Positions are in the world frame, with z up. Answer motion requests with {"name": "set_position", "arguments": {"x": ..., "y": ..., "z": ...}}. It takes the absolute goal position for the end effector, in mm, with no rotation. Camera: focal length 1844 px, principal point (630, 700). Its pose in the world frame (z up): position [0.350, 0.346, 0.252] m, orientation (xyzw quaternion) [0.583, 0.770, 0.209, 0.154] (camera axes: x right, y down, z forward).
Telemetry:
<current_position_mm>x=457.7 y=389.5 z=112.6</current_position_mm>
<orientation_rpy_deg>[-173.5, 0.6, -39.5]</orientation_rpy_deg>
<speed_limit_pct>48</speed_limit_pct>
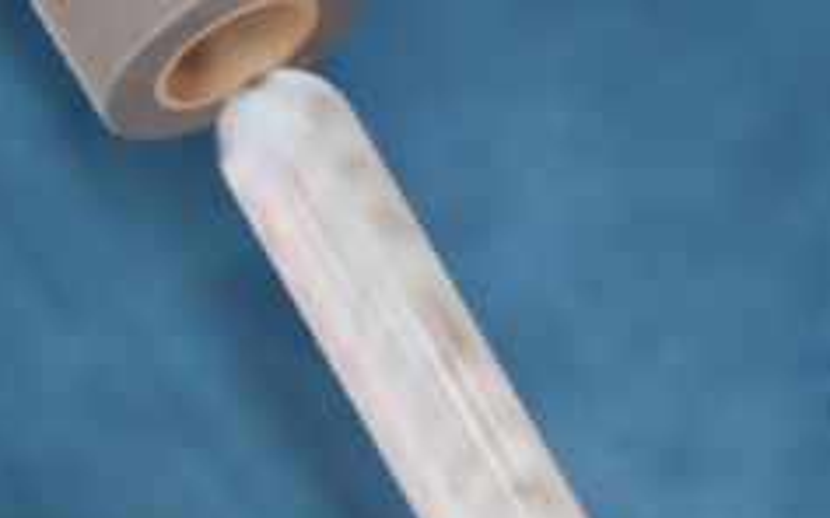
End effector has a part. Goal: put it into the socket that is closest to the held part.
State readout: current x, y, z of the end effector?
x=457.7 y=389.5 z=112.6

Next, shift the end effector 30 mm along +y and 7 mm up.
{"name": "set_position", "arguments": {"x": 457.7, "y": 419.5, "z": 119.6}}

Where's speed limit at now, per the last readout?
48%
